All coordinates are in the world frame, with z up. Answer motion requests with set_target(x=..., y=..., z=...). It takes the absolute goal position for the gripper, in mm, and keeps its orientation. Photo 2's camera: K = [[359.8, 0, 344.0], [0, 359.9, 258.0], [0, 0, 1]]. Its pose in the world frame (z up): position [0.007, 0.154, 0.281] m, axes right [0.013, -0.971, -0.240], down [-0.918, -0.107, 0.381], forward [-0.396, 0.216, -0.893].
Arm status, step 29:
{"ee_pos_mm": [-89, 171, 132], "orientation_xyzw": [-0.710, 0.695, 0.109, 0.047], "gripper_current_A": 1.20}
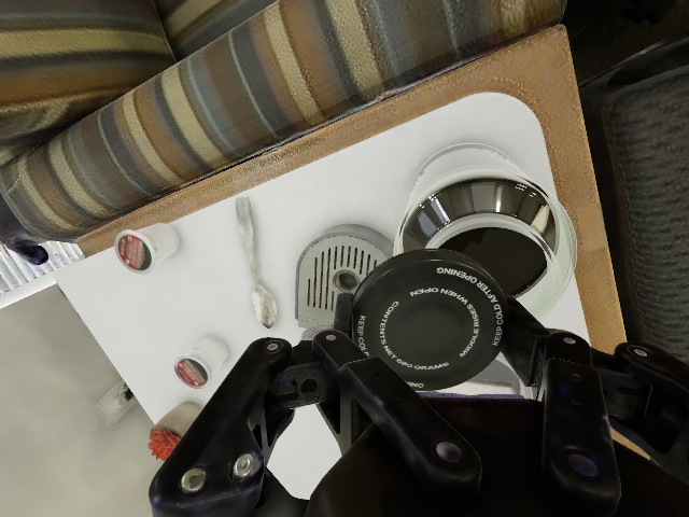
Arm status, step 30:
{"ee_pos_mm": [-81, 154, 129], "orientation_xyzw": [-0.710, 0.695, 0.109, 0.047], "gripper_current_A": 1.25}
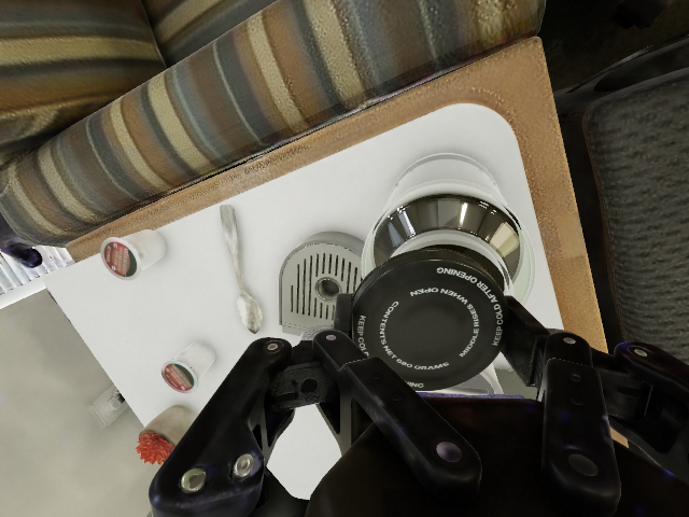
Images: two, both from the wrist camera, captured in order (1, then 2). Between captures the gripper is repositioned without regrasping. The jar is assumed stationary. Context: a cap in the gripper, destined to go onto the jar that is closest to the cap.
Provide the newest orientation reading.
[-0.710, 0.695, 0.109, 0.047]
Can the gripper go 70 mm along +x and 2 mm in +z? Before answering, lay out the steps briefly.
Now at [-81, 154, 129]
Move by [70, 0, 2]
x: -81 + 70 = -11
y: 154 + 0 = 154
z: 129 + 2 = 131
Answer: set_target(x=-11, y=154, z=131)
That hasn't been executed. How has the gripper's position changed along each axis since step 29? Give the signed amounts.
[8, -17, -3]
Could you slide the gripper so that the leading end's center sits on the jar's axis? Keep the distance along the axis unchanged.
set_target(x=-78, y=146, z=129)
